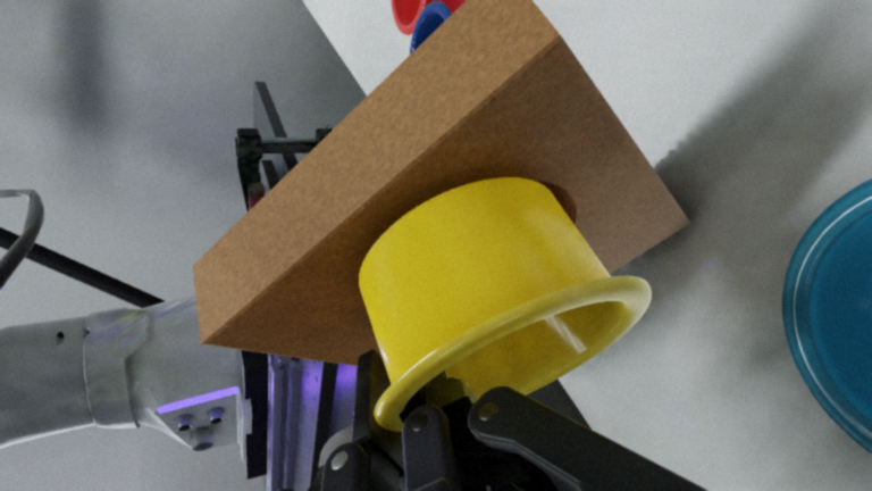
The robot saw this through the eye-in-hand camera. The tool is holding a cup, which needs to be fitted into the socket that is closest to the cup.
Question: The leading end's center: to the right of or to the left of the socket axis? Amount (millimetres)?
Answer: 6.0 mm left
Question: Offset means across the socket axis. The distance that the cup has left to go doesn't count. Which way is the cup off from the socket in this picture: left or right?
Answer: left
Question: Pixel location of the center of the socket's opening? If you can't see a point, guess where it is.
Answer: (480, 254)
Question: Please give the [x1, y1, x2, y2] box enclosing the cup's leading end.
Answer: [359, 174, 549, 300]
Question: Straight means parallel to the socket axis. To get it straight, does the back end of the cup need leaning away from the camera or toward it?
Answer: Toward the camera
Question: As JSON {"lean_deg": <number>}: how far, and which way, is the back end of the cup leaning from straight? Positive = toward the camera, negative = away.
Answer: {"lean_deg": -4}
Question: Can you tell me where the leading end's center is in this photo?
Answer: (457, 245)
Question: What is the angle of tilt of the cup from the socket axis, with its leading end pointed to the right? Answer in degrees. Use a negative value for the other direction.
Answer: -2
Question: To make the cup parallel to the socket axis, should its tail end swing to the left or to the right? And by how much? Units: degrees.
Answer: 2° left
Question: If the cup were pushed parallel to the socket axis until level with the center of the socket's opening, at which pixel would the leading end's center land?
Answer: (452, 235)
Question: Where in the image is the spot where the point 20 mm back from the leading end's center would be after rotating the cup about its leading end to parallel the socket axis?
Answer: (479, 294)
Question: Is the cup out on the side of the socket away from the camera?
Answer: No
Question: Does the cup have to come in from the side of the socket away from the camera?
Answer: No
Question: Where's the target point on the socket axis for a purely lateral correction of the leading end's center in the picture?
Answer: (484, 263)
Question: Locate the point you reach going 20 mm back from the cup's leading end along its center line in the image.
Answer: (482, 295)
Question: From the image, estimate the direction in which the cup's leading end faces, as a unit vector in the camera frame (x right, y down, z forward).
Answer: [-0.38, -0.79, 0.48]
